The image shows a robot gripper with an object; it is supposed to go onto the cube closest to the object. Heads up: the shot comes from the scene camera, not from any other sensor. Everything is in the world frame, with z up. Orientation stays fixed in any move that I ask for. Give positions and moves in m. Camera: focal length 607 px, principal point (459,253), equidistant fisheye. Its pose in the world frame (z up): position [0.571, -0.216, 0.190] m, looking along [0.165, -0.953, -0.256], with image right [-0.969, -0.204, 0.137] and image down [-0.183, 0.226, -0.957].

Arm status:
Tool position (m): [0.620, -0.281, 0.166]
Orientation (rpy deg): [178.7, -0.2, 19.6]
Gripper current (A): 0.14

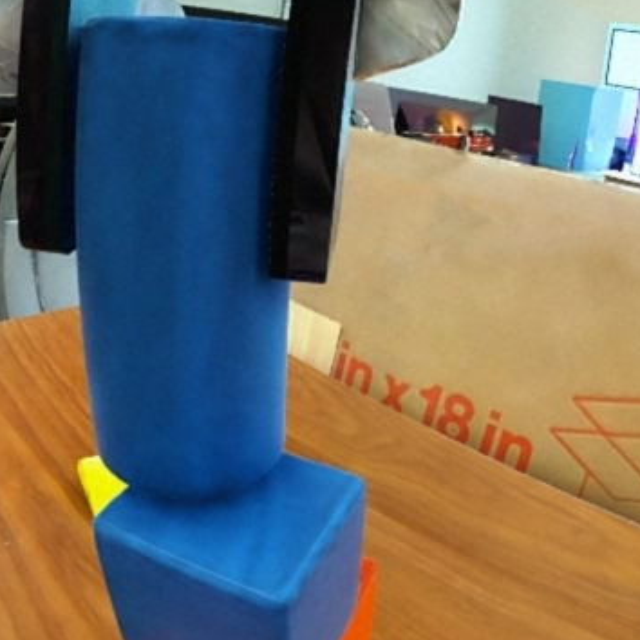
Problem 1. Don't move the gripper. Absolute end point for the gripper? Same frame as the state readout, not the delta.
[0.620, -0.281, 0.166]
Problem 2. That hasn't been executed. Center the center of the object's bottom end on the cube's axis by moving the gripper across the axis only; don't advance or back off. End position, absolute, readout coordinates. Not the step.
[0.607, -0.273, 0.166]
